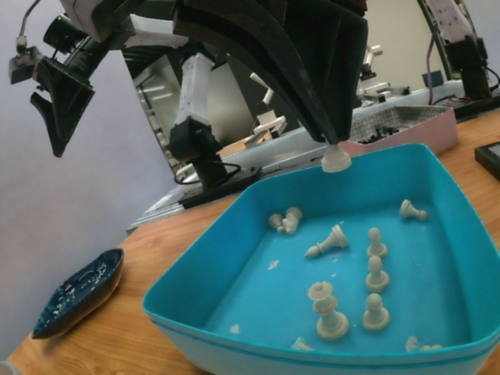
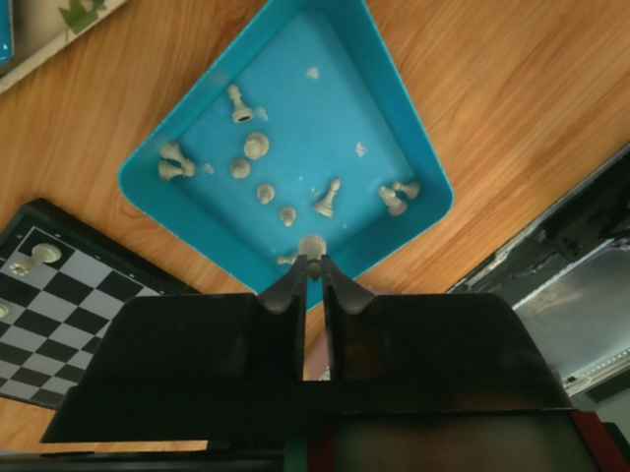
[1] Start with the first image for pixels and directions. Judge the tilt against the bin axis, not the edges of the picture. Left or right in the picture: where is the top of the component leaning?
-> Right
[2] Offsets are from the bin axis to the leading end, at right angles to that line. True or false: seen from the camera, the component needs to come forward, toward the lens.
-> True
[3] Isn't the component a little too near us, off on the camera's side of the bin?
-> No
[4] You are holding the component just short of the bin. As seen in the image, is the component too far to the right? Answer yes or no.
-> Yes
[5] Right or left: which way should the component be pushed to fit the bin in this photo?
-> It should be pushed to the left.
